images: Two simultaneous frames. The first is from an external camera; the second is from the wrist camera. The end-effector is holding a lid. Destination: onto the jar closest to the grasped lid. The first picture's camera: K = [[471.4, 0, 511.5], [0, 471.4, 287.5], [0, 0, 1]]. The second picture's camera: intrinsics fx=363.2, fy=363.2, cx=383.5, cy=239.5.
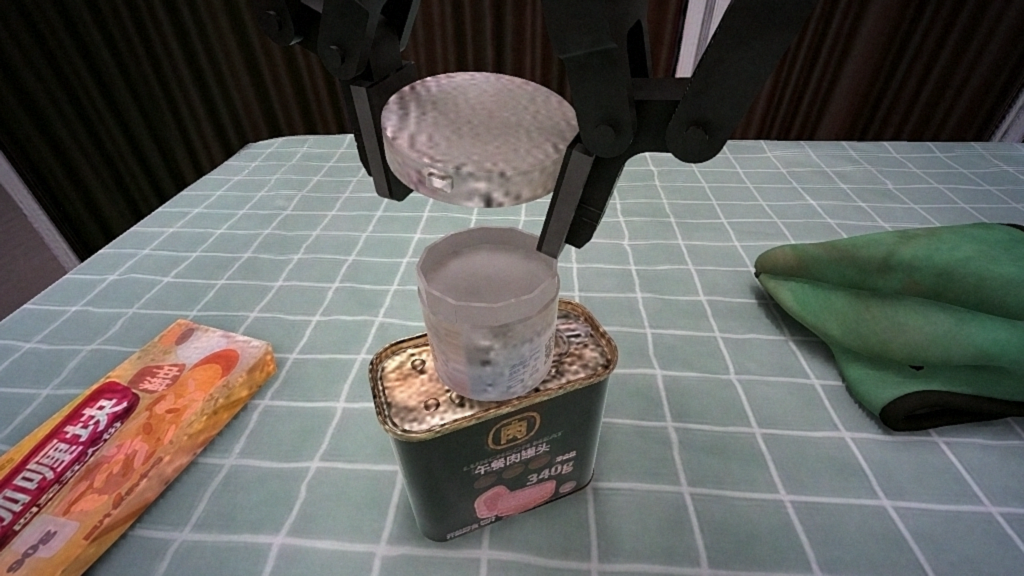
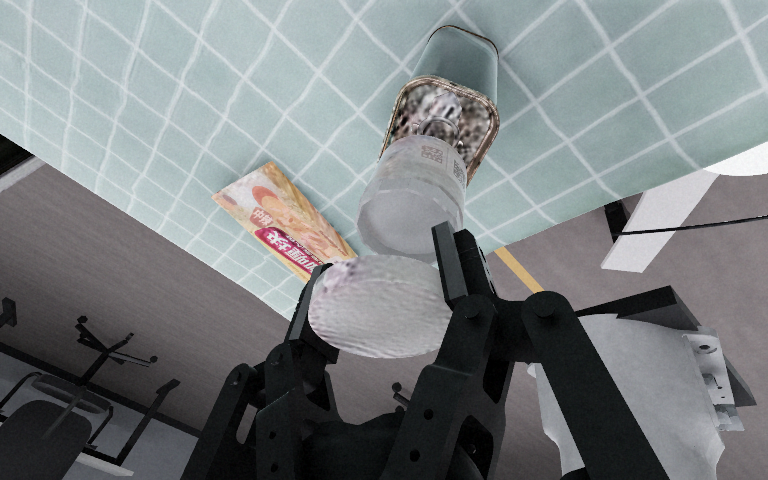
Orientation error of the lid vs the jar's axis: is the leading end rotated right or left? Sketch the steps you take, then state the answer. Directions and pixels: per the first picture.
Leading end at (481, 149)
10 mm back along its center line: (482, 117)
If it were straight, that would be at (479, 114)
The difference has a component of 2.8 px right
At about 3.62 px/mm, that's 2.8 / 3.62 = 0.8 mm
Its tail end leans asin(0.8 / 10) = 5° that way, so its leading end points left
So: left
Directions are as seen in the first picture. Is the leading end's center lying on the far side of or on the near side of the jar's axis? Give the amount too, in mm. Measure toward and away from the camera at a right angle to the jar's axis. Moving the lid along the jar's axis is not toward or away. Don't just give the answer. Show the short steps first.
The first picture: leading end at (481, 149), jar at (487, 261)
The second picture: leading end at (384, 300), jar at (405, 231)
Let g be the gap along the axis, d the offset away from the first picture's camera, and s the offset to the right in the first picture
s ≈ 0.2 mm
In the first picture it looks 32.5 mm out along the axis: 0.82 g + 0.57 d = 32.5
In the second picture it looks -0.4 mm across the axis (right is positive): -0.91 d + 0.41 s = -0.4
Solving: g = 39.3 mm, d = 0.5 mm
So: far side, 0.5 mm
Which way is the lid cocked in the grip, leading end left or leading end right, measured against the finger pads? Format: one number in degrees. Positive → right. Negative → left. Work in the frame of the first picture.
0
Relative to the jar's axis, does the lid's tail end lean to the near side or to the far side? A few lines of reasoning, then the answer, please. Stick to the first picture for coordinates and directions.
Leading end at (481, 149)
10 mm back along its center line: (482, 117)
If it were straight, that would be at (479, 114)
The difference has a component of 2.1 px to the near side
At about 1.18 px/mm, that's 2.1 / 1.18 = 1.8 mm
Its tail end leans asin(1.8 / 10) = 10° that way, so its leading end points to the far side
So: near side
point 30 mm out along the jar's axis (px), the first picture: (482, 179)
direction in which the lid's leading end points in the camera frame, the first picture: [-0.07, 0.67, 0.74]
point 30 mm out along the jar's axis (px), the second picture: (390, 282)
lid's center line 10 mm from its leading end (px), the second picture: (383, 323)
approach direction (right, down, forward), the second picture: [0.23, -0.70, 0.68]
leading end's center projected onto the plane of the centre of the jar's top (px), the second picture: (404, 230)
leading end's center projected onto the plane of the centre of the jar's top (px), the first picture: (488, 260)
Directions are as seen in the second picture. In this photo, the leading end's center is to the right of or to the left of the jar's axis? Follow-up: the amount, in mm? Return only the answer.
left, 0.4 mm
